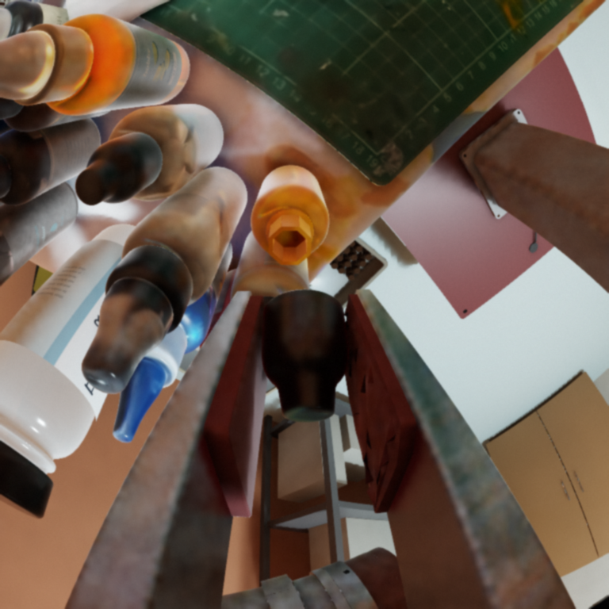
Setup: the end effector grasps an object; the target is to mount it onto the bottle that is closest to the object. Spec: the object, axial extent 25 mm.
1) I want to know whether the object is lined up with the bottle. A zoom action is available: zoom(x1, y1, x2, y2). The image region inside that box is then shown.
zoom(150, 160, 430, 440)
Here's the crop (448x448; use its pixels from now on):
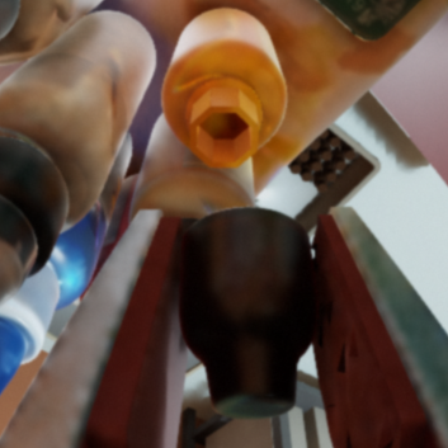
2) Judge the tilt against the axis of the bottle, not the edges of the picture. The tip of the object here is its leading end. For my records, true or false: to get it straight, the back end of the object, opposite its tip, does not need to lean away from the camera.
True
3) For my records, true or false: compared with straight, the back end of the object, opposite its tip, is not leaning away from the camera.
False
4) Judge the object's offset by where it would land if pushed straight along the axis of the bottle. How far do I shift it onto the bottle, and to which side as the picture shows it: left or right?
3.2 mm to the left
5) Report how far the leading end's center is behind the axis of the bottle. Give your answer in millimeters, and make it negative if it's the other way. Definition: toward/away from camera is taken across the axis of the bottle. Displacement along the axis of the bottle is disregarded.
+1.4
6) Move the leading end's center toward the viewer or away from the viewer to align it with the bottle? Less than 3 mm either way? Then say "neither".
neither
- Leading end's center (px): (245, 247)
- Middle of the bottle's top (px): (223, 138)
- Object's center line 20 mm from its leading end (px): (250, 374)
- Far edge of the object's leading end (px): (245, 282)
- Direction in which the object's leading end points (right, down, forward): [-0.03, -0.79, 0.62]
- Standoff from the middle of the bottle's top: 34.5 mm
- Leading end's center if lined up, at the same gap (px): (223, 240)
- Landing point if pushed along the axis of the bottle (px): (239, 143)
